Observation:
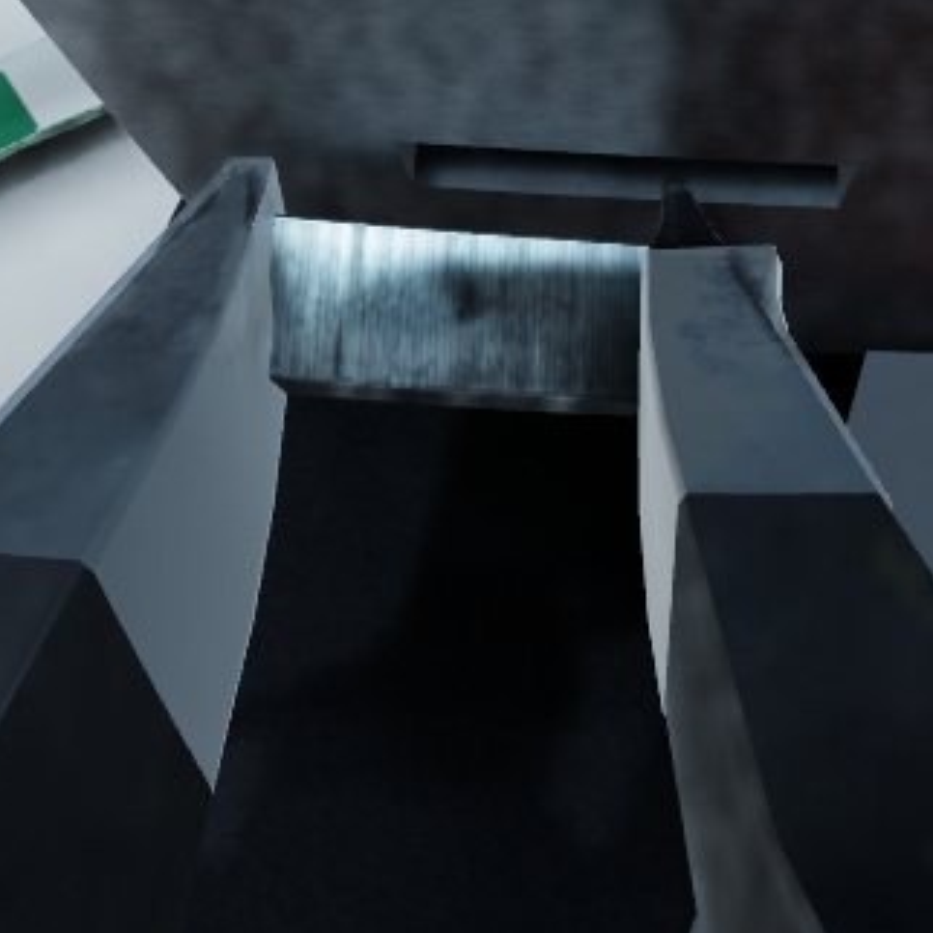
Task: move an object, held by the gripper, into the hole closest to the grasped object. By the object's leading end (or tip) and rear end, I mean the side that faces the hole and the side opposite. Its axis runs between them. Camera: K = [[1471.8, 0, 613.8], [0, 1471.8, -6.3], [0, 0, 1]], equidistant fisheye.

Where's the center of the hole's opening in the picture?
(625, 177)
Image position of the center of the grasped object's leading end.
(450, 238)
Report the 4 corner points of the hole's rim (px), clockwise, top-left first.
(395, 141), (859, 166), (838, 208), (412, 185)
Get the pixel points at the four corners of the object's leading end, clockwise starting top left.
(255, 210), (648, 240), (633, 261), (259, 234)
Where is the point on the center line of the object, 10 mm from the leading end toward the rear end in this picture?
(443, 365)
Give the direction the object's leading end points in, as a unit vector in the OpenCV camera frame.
[0.01, -0.89, 0.45]
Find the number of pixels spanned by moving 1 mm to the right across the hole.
13.1
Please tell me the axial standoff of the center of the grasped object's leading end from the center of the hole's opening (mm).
5
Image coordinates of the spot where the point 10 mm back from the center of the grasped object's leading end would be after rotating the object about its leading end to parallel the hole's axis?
(438, 365)
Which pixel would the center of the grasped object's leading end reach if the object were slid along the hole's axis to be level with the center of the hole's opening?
(456, 176)
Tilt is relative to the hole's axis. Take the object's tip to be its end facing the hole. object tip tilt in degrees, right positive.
-2.3
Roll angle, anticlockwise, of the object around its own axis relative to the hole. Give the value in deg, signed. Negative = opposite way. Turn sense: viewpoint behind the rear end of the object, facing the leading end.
-9.4
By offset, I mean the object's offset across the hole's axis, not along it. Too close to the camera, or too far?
Too far.
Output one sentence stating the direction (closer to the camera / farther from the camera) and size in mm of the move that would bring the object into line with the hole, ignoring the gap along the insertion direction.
Move it 3 mm closer to the camera.
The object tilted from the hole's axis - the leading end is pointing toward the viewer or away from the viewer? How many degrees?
1.3 degrees away
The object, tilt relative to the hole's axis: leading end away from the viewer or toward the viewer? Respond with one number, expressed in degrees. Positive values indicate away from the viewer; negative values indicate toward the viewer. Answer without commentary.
+1.3
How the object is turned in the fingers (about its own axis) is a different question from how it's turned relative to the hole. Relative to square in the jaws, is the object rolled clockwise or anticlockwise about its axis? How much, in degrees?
9.0 degrees clockwise
